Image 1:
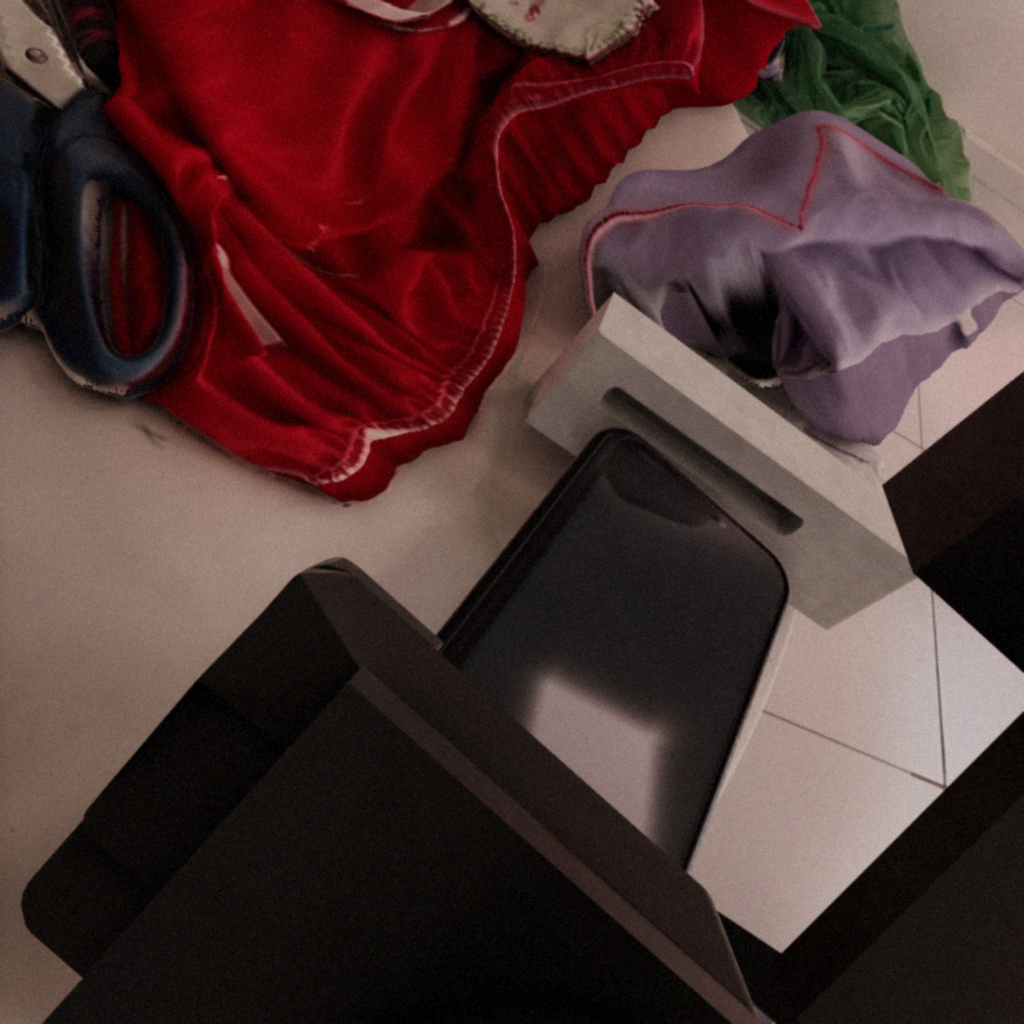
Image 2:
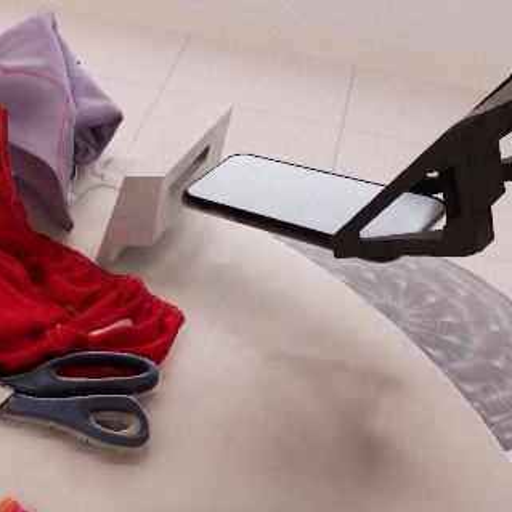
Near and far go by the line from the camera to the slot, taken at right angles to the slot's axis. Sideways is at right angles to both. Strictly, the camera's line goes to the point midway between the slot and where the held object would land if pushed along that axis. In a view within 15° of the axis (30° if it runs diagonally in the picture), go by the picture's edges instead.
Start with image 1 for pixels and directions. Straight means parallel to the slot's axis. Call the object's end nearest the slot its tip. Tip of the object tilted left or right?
Right
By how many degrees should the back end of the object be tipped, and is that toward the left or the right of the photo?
13.1°, toward the right.
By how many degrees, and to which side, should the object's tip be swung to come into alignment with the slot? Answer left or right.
13.1 degrees, left
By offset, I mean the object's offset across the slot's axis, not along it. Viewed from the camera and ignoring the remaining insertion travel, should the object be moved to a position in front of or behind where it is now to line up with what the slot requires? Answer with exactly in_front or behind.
in_front
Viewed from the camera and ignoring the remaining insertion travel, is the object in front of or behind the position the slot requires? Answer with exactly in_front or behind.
behind
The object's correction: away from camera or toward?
Toward the camera.
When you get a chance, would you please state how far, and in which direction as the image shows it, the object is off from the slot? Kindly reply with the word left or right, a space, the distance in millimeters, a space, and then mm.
right 1 mm
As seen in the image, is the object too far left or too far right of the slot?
Too far right
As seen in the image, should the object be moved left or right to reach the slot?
Left
